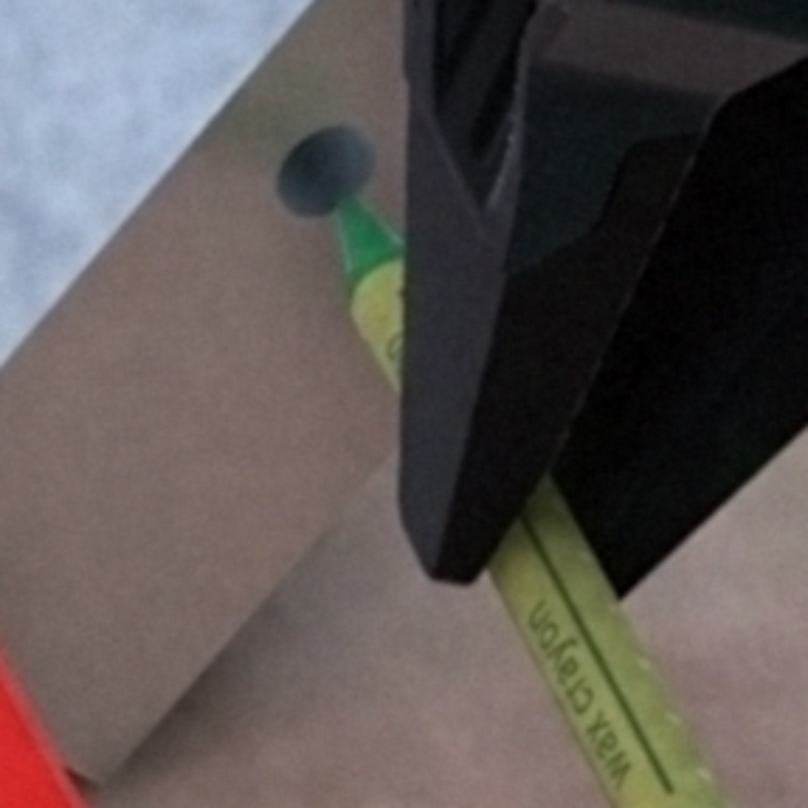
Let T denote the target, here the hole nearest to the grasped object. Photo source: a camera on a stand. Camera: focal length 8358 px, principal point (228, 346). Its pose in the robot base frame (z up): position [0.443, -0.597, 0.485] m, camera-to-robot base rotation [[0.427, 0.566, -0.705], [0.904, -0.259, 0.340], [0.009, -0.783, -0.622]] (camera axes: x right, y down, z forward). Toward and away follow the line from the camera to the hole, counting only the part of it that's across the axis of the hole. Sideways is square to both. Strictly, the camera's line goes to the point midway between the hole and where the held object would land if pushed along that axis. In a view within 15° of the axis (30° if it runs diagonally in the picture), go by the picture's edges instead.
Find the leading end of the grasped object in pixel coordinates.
(347, 204)
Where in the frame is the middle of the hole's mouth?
(326, 171)
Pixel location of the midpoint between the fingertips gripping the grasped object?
(510, 569)
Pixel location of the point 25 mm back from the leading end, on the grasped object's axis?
(439, 375)
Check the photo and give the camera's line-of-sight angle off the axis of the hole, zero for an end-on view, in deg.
45°
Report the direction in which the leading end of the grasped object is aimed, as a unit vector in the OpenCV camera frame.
[-0.29, -0.57, 0.77]
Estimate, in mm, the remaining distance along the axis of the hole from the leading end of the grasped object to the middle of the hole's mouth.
3 mm
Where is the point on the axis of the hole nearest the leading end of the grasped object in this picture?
(341, 191)
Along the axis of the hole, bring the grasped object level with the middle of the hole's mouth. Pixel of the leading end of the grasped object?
(331, 184)
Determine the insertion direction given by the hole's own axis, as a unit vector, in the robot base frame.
[-1.00, 0.00, 0.00]
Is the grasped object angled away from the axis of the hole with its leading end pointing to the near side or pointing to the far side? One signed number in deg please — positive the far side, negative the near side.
+6
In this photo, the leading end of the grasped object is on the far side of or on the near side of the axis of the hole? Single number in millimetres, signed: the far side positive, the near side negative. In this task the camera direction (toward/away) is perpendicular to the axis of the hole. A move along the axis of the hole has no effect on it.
+2
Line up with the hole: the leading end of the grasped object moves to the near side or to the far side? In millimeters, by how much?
near side, 2 mm
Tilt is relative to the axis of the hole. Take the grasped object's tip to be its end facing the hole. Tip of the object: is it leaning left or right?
Right.
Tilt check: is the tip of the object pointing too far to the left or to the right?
right
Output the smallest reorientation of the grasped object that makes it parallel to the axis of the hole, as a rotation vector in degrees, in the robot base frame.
[0, 2, 9]
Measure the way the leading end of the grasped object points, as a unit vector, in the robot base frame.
[-0.99, 0.15, -0.04]
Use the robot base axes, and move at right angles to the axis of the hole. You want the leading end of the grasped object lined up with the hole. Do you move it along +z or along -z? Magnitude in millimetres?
+z, 2 mm
